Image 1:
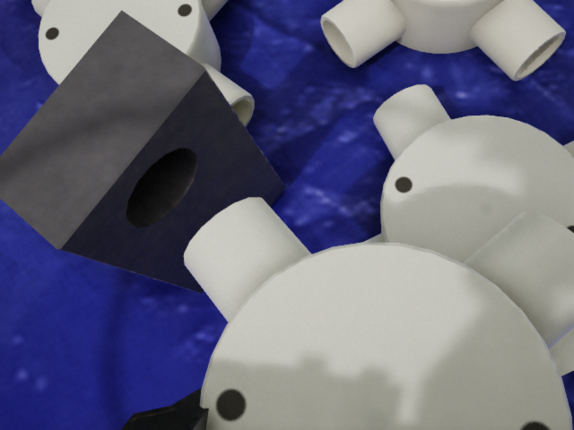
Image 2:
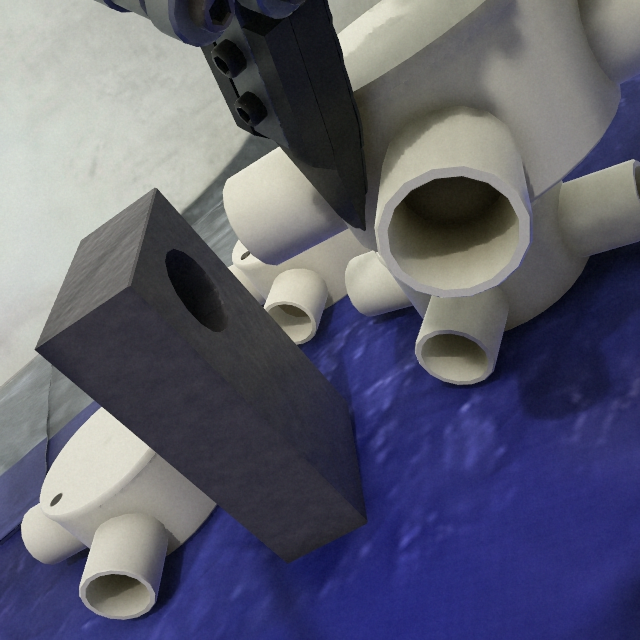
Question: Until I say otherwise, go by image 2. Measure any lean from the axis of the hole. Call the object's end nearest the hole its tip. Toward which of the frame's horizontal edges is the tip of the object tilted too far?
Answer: Toward the top edge
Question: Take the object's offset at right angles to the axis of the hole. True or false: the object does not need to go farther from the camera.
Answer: False
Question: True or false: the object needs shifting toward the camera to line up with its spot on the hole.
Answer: False
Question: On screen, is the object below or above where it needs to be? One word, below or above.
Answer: above
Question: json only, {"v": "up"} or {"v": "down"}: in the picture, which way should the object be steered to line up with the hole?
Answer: {"v": "down"}
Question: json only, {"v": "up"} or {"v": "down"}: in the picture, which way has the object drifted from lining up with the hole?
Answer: {"v": "up"}
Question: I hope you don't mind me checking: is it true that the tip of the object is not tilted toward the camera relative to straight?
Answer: Yes
